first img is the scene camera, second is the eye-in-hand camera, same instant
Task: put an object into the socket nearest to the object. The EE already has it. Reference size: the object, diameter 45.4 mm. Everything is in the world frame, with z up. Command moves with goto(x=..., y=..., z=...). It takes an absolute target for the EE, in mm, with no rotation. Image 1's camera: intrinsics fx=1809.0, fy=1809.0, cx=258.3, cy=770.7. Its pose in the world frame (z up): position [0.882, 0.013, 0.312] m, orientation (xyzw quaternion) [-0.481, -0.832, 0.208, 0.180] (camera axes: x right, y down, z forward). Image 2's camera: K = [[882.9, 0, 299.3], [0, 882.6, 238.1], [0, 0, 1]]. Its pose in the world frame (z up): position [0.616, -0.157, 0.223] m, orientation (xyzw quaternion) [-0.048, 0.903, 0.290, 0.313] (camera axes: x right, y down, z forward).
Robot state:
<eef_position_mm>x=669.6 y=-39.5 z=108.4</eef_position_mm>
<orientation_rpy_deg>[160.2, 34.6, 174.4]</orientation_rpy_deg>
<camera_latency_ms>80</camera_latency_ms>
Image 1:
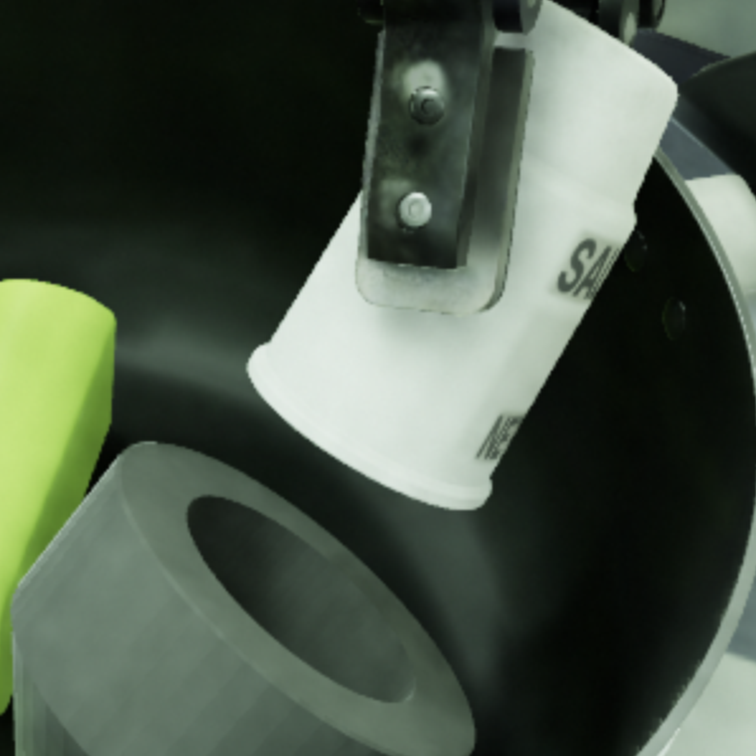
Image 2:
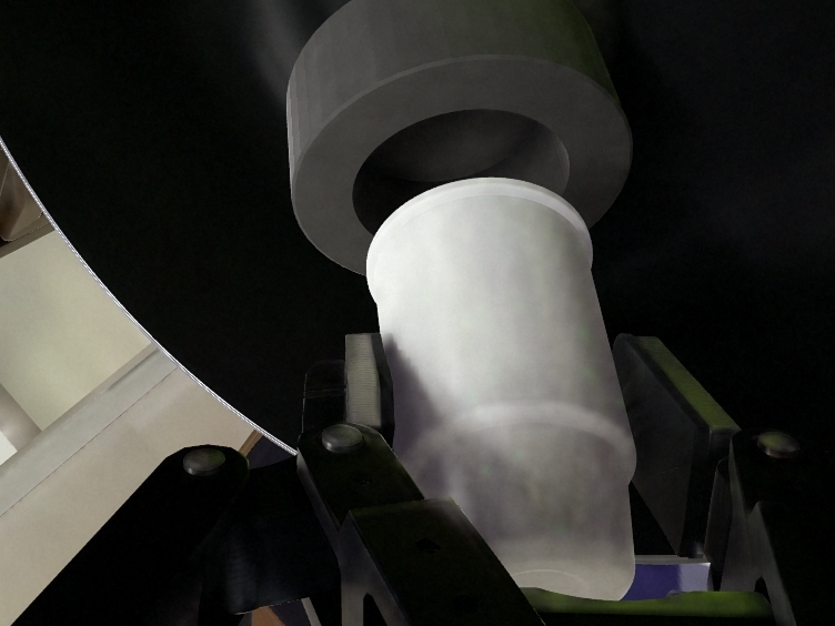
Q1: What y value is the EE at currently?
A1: -39.5
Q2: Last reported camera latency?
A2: 80 ms
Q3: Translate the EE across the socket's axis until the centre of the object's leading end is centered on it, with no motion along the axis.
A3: goto(x=670.1, y=-30.0, z=104.9)
